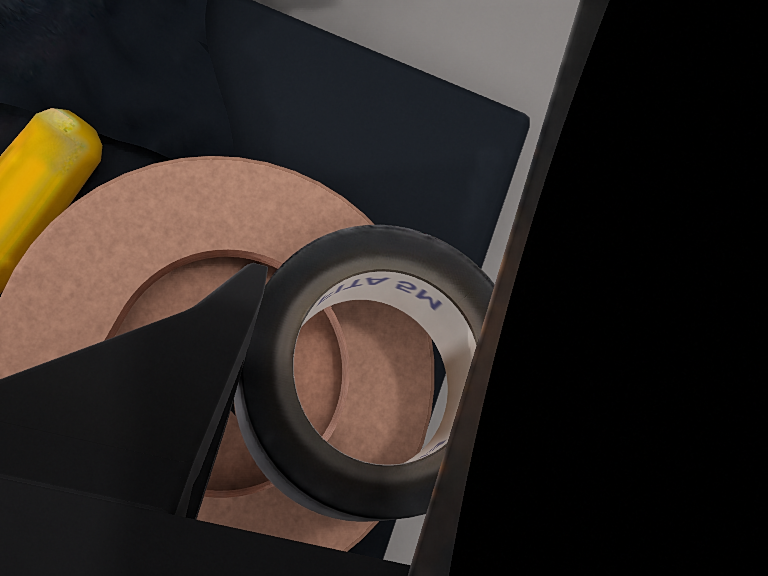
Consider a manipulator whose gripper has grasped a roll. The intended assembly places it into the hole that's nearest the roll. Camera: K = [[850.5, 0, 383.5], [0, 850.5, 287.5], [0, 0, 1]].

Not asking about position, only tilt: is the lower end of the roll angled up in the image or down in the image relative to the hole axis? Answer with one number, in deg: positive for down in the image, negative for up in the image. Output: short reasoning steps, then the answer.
Lower end at [356, 385]
10 mm back along its center line: [367, 376]
If it were straight, that would be at [365, 385]
The difference has a component of 9.4 px up in the image
At about 5.81 px/mm, that's 9.4 / 5.81 = 1.6 mm
Its tail end leans asin(1.6 / 10) = 9° that way, so its lower end points down in the image
=> 9
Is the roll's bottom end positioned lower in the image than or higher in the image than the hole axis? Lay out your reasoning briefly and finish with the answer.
Lower end at [356, 385], hole at [219, 372]
Gap along the axis ≈ 20.7 mm
Pushed straight in, it lands at [341, 384]
Its miss has a component of 11.9 px down in the image
Scale that way ≈ 4.89 px/mm
Offset = 11.9 / 4.89 = 2.4 mm
=> lower
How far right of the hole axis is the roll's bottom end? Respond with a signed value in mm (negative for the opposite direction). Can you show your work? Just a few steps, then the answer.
Lower end at [356, 385], hole at [219, 372]
Gap along the axis ≈ 20.7 mm
Pushed straight in, it lands at [341, 384]
Its miss has a component of 121.6 px right
Scale that way ≈ 4.88 px/mm
Offset = 121.6 / 4.88 = 24.9 mm
=> 24.9
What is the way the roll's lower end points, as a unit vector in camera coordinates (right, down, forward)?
[-0.22, 0.26, 0.94]
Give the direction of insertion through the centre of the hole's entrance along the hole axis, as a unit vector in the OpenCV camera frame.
[-0.19, 0.10, 0.98]
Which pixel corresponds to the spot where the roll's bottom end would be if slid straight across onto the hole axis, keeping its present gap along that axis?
[219, 372]
